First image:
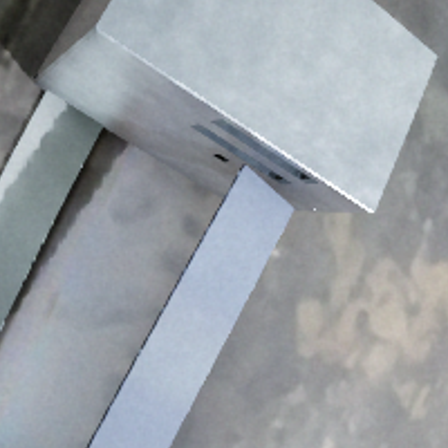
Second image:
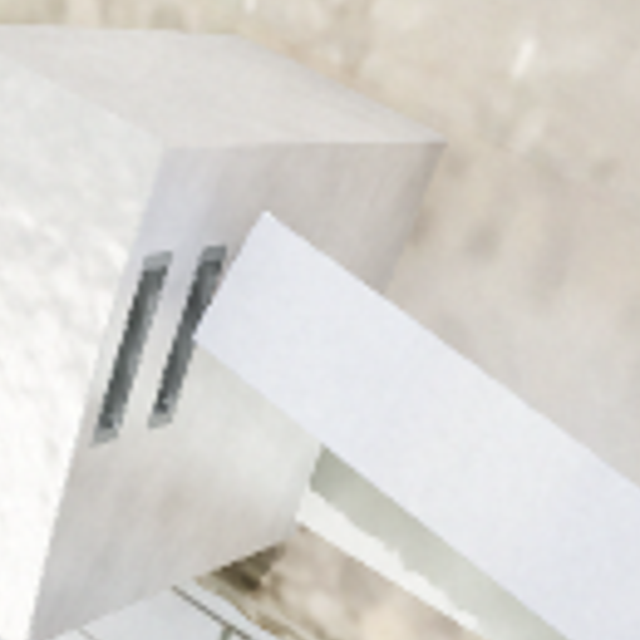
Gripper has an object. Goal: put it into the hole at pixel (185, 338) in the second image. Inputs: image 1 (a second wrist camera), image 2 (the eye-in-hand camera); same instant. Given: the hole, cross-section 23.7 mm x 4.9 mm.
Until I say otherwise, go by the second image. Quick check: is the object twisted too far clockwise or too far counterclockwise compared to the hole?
clockwise

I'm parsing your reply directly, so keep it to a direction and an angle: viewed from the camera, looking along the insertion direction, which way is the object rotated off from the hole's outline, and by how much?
clockwise 12°

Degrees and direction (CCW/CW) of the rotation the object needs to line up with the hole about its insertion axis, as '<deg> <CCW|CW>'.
12 CCW

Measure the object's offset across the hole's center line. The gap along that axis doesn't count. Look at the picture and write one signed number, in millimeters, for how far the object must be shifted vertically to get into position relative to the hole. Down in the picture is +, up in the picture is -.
+10 mm

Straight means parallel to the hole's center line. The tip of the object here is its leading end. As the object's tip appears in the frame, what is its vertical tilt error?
Tip tilted up

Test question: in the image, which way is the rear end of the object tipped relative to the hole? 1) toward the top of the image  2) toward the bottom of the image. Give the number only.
2

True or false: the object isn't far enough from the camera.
True

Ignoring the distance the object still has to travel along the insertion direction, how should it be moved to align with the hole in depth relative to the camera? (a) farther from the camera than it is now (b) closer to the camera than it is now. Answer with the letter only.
a

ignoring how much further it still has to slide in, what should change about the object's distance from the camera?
make it farther
